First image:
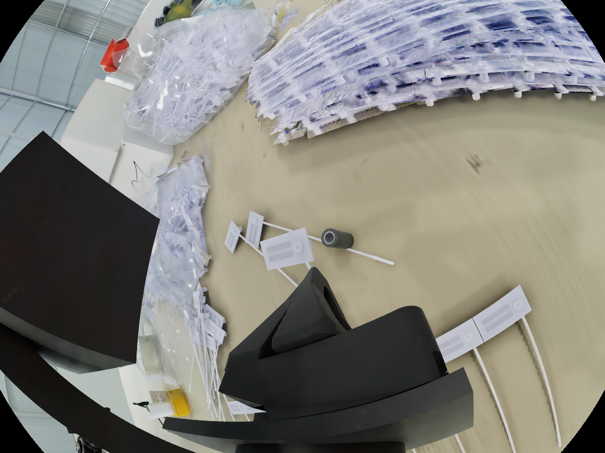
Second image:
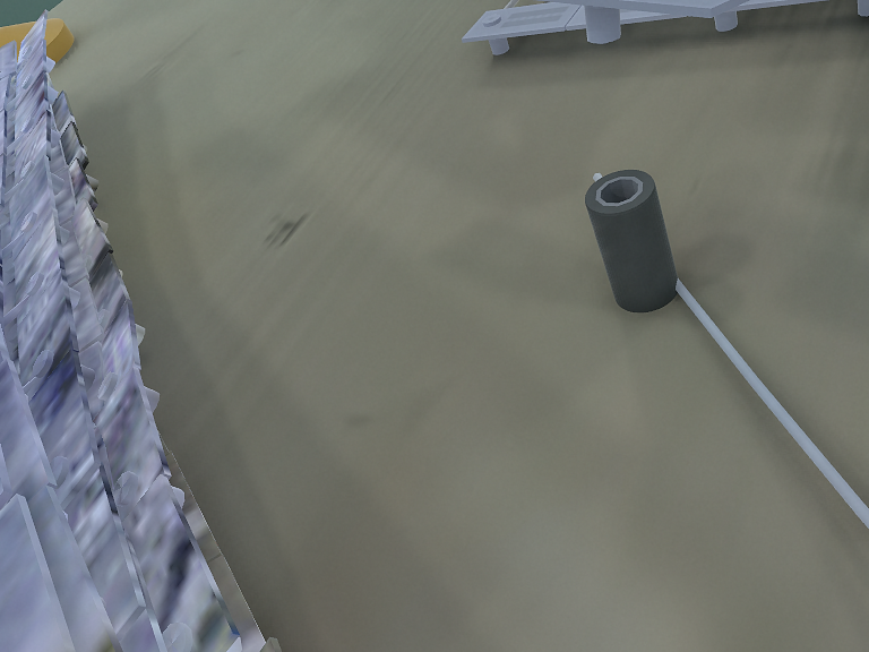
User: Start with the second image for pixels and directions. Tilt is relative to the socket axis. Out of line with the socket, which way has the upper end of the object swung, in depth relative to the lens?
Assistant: Away from the lens
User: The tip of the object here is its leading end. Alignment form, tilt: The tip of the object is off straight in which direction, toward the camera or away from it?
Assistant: The tip is off straight by 9.6° toward the camera.
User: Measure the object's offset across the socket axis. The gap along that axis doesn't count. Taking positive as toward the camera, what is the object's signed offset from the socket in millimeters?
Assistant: -6.2 mm
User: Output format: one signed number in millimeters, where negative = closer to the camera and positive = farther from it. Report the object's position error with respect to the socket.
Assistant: 6.2
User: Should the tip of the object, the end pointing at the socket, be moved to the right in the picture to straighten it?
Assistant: Yes
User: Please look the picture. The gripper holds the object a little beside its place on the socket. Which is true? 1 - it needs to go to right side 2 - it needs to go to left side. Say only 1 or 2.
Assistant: 2
